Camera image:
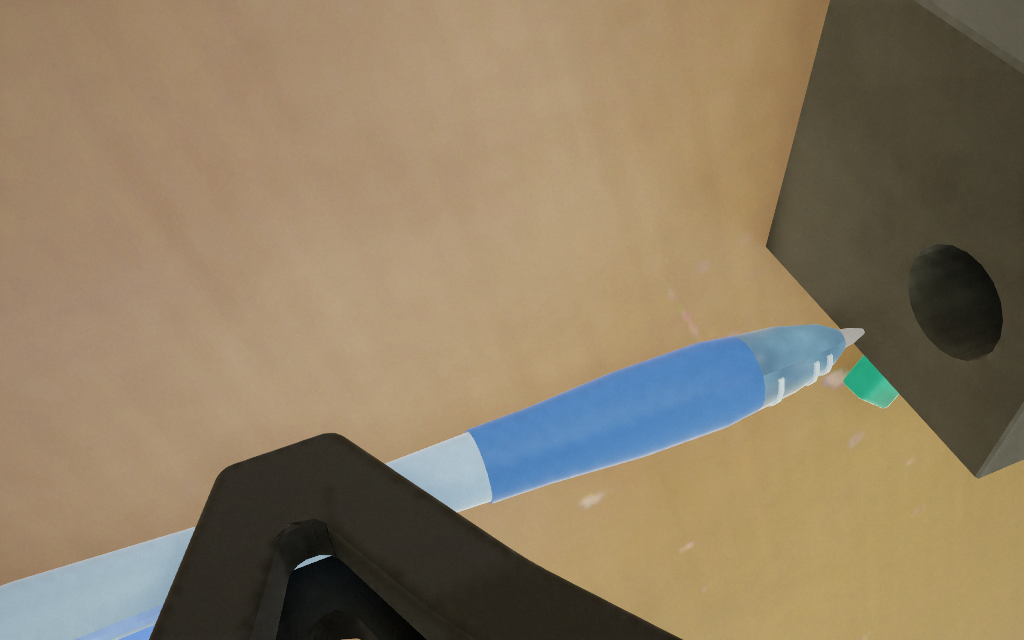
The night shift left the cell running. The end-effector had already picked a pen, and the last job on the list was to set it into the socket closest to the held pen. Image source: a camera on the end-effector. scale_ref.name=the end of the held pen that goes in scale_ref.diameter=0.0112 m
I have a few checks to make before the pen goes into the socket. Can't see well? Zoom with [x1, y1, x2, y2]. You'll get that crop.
[514, 60, 1024, 570]
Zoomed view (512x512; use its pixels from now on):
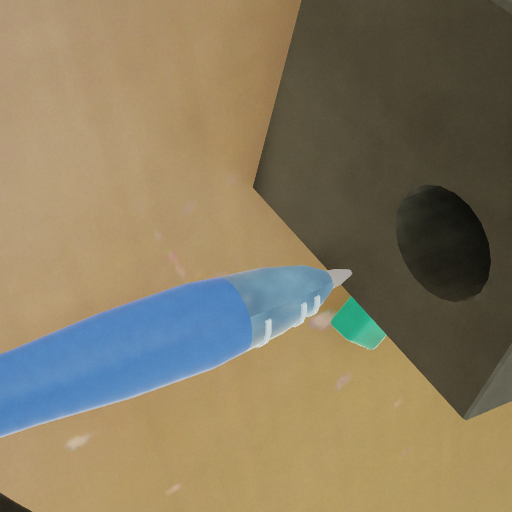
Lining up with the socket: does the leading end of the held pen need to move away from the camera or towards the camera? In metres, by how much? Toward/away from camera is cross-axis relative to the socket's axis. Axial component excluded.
Towards, 0.0080 m
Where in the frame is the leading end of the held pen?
[350, 272]
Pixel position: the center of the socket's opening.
[440, 243]
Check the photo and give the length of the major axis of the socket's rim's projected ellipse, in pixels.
124 px
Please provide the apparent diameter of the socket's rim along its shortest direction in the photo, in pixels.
85 px
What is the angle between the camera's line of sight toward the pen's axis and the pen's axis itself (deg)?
56 degrees
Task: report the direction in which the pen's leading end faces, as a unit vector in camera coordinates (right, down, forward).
[0.92, -0.29, 0.25]
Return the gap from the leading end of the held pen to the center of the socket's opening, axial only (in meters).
0.0085 m
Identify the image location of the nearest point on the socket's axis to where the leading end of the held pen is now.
[387, 262]
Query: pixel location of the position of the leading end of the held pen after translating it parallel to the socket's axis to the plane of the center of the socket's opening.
[400, 254]
